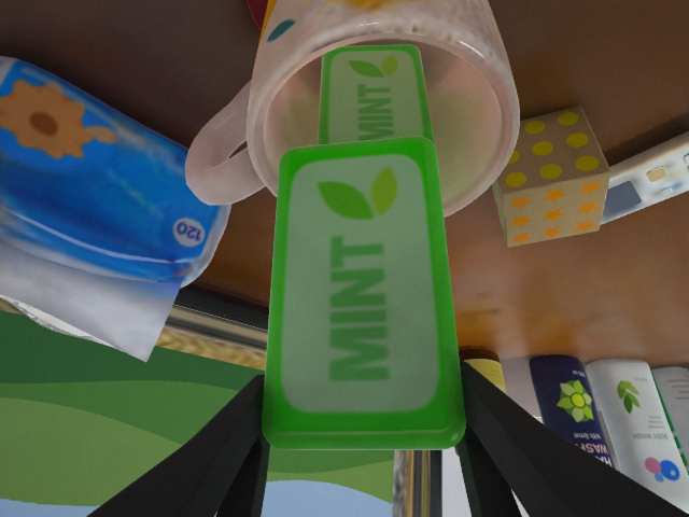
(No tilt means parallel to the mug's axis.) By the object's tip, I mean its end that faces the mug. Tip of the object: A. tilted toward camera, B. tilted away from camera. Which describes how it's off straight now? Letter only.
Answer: A
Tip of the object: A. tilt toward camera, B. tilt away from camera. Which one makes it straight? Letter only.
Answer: B
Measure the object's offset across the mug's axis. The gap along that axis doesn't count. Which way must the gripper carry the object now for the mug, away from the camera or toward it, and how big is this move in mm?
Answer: Away from the camera, 8.8 mm.
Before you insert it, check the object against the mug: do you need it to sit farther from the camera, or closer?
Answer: Farther
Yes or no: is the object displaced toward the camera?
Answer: Yes
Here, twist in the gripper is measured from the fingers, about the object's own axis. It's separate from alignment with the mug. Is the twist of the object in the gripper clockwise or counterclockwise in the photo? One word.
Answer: counterclockwise
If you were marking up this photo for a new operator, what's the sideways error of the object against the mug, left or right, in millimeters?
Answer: Left, 7.3 mm
